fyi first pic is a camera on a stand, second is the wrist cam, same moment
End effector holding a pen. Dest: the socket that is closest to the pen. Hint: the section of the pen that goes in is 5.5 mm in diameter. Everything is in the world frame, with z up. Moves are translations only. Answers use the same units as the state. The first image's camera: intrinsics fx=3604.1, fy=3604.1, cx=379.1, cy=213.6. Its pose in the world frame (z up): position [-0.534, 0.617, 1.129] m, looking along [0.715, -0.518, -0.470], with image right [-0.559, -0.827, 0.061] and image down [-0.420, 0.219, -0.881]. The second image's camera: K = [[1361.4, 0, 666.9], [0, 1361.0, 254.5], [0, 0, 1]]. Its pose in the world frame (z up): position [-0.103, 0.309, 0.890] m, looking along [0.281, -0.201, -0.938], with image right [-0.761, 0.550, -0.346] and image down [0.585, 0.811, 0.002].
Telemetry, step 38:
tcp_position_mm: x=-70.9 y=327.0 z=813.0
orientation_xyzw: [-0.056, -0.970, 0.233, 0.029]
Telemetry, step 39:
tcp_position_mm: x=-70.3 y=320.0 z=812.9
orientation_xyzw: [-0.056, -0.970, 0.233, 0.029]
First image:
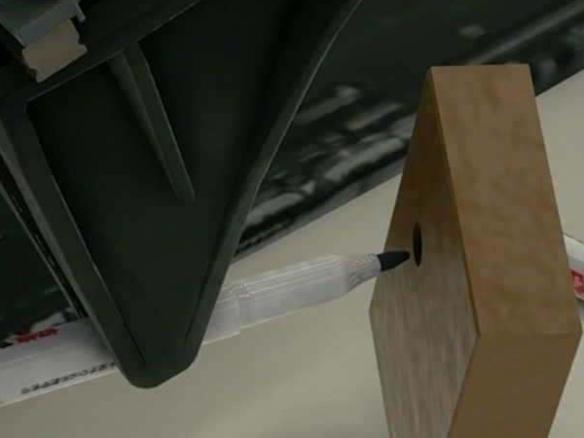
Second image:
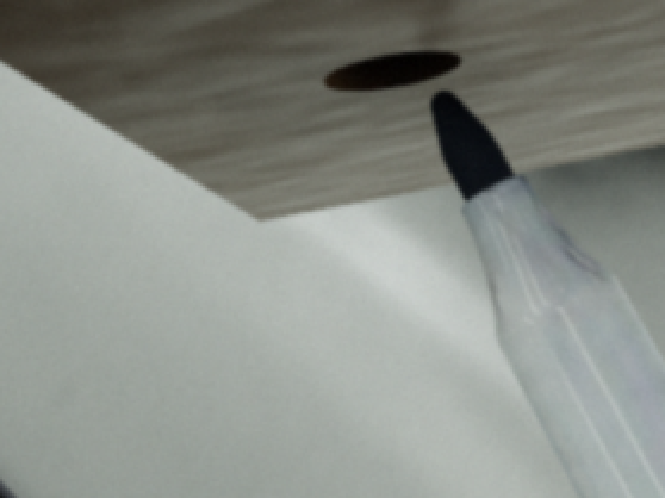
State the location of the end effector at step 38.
x=-70.9 y=327.0 z=813.0
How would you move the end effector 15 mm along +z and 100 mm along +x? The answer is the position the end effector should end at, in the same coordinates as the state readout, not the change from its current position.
x=29.7 y=320.0 z=827.9
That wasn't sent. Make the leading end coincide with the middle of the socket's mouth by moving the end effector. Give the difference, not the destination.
x=1.3 y=-2.5 z=0.8
